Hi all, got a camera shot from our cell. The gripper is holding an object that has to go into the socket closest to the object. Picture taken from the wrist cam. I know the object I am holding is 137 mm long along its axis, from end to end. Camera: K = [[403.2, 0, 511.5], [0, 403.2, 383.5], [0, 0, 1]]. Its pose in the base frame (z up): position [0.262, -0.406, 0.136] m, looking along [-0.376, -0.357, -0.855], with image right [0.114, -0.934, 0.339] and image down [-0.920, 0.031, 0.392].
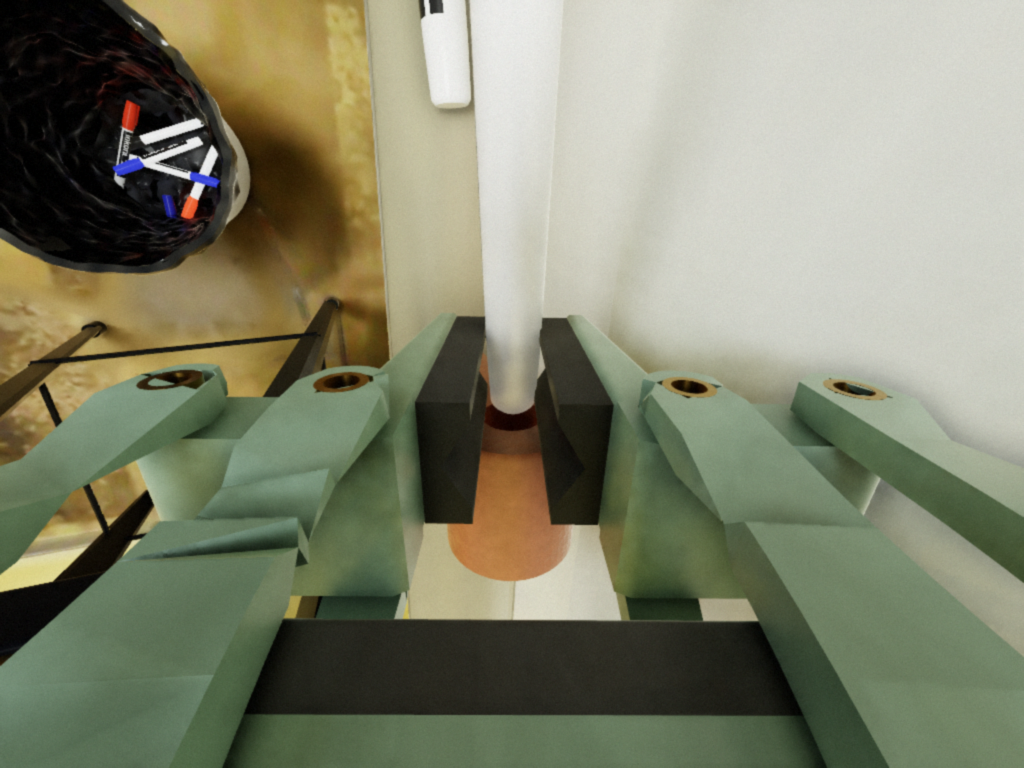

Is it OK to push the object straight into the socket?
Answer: Not yet. Swing the object's back end 20° farther from the camera, pivoting on its leading end. Then slide it straight in.

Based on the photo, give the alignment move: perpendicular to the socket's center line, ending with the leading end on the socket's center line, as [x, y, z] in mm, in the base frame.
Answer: [0.0, 0.1, -0.2]

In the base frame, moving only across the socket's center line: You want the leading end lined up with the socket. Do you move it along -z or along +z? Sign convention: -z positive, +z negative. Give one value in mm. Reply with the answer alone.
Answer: 0

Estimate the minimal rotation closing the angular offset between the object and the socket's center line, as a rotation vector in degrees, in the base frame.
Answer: [-2, 19, -8]

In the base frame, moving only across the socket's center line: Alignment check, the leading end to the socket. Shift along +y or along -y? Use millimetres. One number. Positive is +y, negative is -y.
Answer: 0
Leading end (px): (513, 400)
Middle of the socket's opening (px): (512, 414)
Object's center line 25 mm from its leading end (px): (513, 325)
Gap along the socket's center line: 5 mm
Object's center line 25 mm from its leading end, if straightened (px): (514, 309)
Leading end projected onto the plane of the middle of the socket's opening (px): (512, 415)
